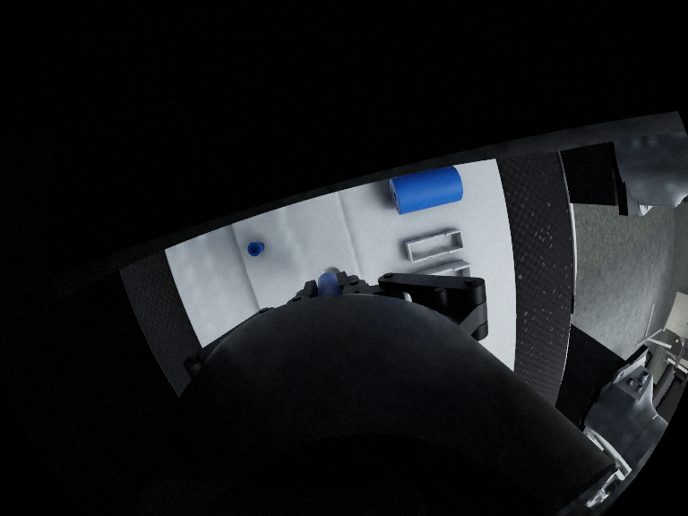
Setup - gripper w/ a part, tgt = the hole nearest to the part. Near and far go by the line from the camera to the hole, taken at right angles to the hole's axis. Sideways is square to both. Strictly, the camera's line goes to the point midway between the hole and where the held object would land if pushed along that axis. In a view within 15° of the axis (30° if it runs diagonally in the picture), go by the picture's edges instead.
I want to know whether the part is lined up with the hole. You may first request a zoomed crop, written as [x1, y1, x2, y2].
[270, 230, 370, 330]
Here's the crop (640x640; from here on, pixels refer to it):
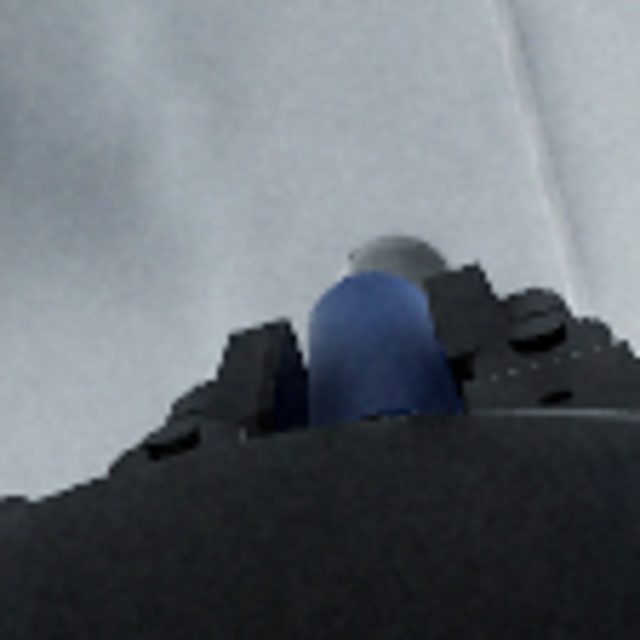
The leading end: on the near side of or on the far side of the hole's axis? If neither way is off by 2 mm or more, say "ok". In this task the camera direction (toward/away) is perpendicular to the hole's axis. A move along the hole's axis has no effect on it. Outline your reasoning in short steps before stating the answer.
Leading end at [372, 334], hole at [396, 292]
Gap along the axis ≈ 33.4 mm
Pushed straight in, it lands at [399, 266]
Its miss has a component of 25.8 px to the near side
Scale that way ≈ 6.76 px/mm
Offset = 25.8 / 6.76 = 3.8 mm
Final answer: Near side
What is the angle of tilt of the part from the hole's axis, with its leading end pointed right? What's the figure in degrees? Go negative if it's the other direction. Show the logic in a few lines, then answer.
Leading end at [372, 334]
20 mm back along its center line: [380, 389]
If it were straight, that would be at [352, 387]
The difference has a component of 27.7 px right
At about 9.03 px/mm, that's 27.7 / 9.03 = 3.1 mm
Its tail end leans asin(3.1 / 20) = 9° that way, so its leading end points left
Final answer: -9
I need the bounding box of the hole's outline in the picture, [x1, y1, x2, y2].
[339, 235, 453, 348]
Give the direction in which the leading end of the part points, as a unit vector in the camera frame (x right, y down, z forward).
[-0.11, -0.21, 0.97]
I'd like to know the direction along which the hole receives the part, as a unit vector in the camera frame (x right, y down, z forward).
[0.05, -0.20, 0.98]
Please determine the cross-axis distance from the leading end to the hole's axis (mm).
3.9 mm
